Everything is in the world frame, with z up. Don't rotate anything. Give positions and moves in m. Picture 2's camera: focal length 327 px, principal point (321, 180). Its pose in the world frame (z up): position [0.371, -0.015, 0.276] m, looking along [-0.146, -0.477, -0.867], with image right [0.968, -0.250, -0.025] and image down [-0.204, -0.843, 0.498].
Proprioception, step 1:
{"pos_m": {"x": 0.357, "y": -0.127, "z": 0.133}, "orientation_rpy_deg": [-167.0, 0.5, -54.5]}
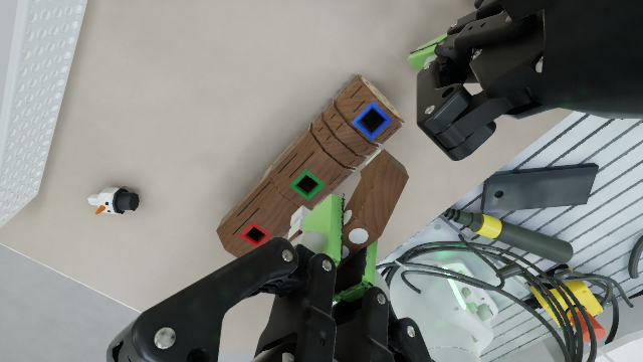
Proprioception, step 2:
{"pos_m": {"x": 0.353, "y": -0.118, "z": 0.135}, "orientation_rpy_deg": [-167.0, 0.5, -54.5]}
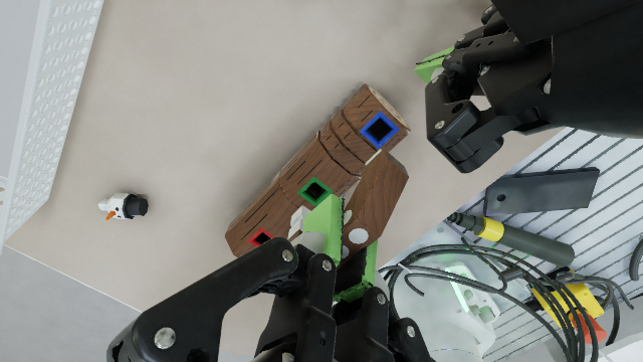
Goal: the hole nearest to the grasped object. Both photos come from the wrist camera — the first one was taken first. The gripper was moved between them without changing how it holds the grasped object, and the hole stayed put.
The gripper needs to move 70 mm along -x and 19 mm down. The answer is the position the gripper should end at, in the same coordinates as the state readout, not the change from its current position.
{"x": 0.283, "y": -0.118, "z": 0.116}
